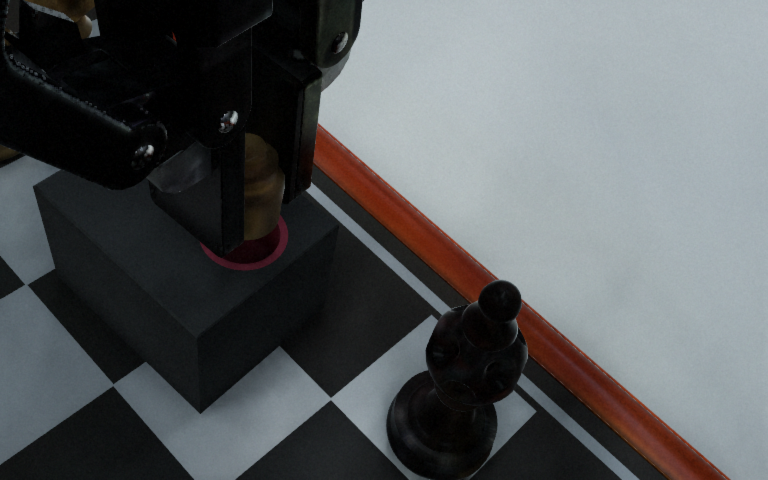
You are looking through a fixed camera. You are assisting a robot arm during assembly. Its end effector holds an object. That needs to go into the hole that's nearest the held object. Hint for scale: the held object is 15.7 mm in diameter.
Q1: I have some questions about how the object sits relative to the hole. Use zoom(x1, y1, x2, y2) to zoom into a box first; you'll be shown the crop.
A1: zoom(120, 90, 390, 360)
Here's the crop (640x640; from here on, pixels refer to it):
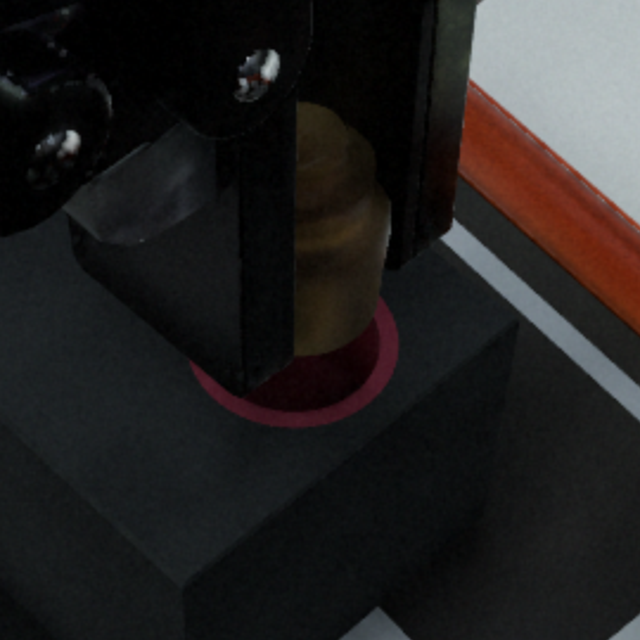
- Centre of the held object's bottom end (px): [301, 296]
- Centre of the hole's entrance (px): [293, 340]
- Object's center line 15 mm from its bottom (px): [302, 196]
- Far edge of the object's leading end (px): [303, 234]
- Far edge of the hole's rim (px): [296, 272]
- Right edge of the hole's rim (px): [380, 344]
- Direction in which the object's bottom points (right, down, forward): [-0.14, 0.56, 0.82]
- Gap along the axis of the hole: 11.6 mm
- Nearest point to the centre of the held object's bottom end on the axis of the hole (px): [296, 268]
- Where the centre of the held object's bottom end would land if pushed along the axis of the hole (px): [298, 367]
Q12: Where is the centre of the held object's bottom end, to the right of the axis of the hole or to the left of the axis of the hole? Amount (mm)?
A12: Right, 0.5 mm
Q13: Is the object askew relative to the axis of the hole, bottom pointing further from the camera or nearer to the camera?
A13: Further
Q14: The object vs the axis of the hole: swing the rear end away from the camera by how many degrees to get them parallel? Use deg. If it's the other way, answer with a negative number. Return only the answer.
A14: 2
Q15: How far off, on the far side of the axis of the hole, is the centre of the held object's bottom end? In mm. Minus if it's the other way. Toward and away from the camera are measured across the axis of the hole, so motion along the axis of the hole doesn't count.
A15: -3.2
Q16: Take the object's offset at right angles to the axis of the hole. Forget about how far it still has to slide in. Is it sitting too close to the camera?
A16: Yes
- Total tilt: 2°
